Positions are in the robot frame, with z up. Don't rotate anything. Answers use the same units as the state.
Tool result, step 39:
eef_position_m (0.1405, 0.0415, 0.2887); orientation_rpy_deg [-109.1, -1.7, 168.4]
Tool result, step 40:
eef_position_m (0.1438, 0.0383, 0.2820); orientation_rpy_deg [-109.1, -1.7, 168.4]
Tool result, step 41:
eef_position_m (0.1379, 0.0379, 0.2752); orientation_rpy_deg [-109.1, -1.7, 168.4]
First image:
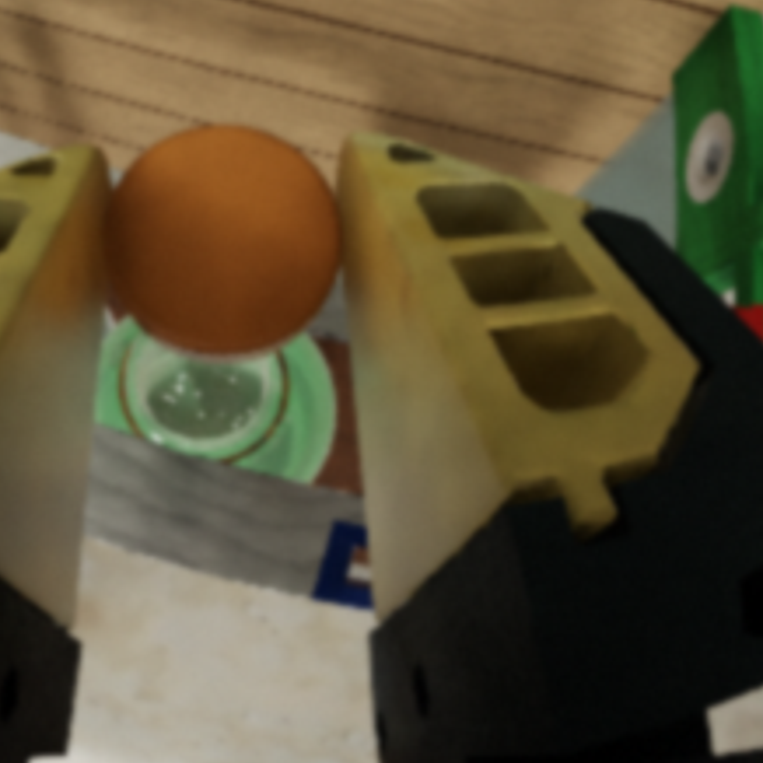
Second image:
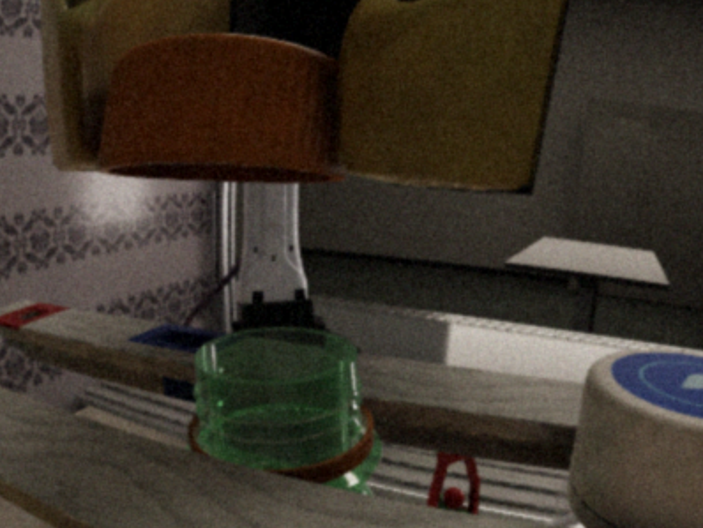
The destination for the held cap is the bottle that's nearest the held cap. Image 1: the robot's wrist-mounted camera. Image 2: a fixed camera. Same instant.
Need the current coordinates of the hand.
(0.1379, 0.0379, 0.2752)

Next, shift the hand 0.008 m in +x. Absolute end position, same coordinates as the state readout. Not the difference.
(0.1459, 0.0379, 0.2752)
